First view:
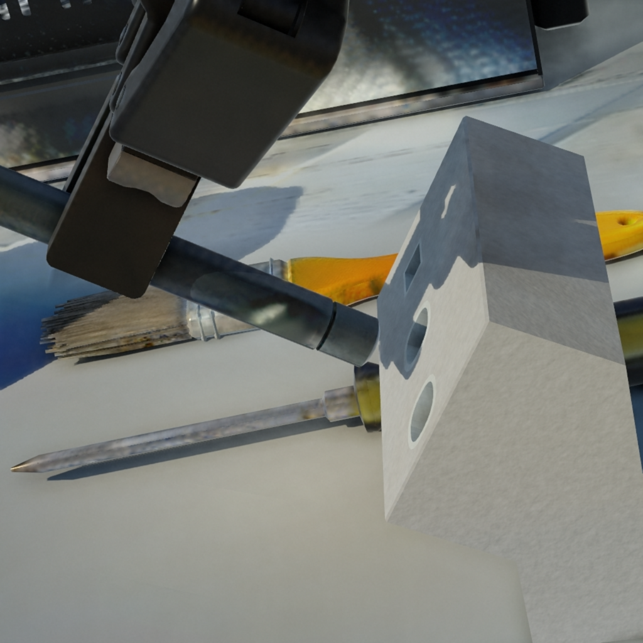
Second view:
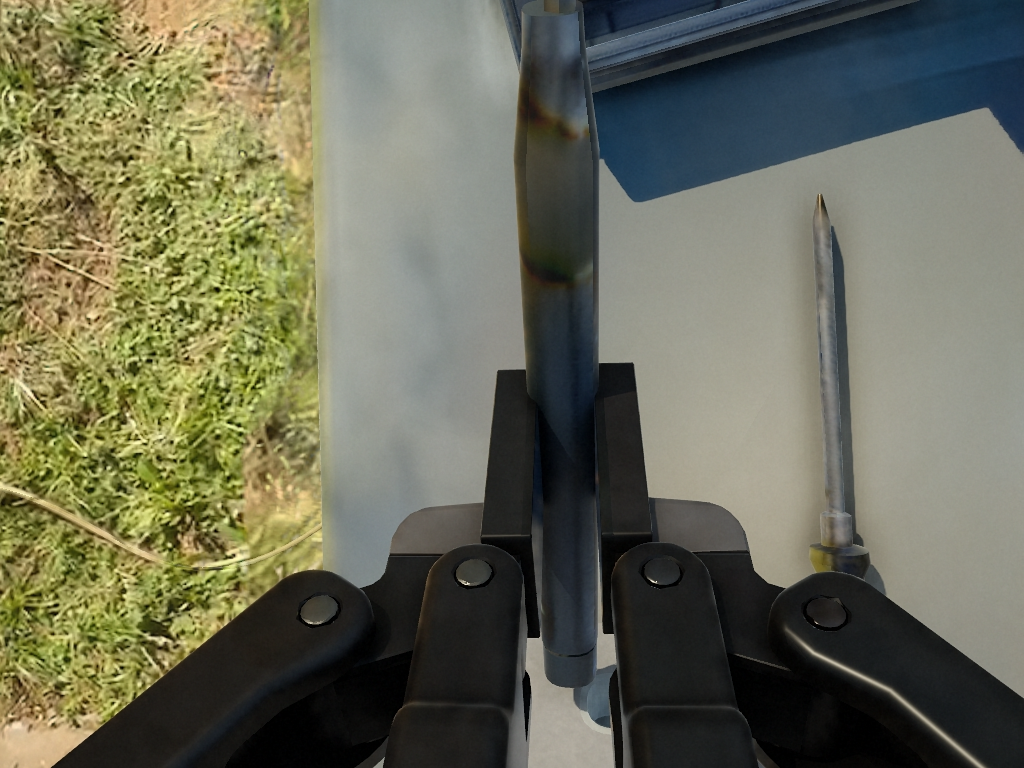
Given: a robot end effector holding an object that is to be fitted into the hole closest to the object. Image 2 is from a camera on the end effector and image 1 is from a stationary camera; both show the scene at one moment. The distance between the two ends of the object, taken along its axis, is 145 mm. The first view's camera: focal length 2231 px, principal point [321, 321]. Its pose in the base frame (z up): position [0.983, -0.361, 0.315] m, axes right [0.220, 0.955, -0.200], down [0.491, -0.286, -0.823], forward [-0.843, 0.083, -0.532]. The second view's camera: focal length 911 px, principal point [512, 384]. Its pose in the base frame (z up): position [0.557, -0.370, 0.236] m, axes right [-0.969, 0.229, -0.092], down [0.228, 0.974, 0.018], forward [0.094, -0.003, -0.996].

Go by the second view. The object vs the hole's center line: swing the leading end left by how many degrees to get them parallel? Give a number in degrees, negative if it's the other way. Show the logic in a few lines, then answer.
Leading end at [570, 668]
50 mm back along its center line: [566, 493]
If it were straight, that would be at [564, 479]
The difference has a component of 2.2 px right
At about 5.77 px/mm, that's 2.2 / 5.77 = 0.4 mm
Its tail end leans asin(0.4 / 50) = 0° that way
Answer: 0
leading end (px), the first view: [372, 344]
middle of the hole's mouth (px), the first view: [417, 336]
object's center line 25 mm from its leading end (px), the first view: [268, 302]
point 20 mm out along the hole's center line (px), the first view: [333, 309]
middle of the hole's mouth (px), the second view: [616, 703]
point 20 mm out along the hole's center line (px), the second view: [617, 638]
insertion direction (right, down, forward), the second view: [0.06, 0.83, 0.55]
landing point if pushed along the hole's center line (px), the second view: [571, 702]
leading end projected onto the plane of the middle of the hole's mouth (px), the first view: [419, 359]
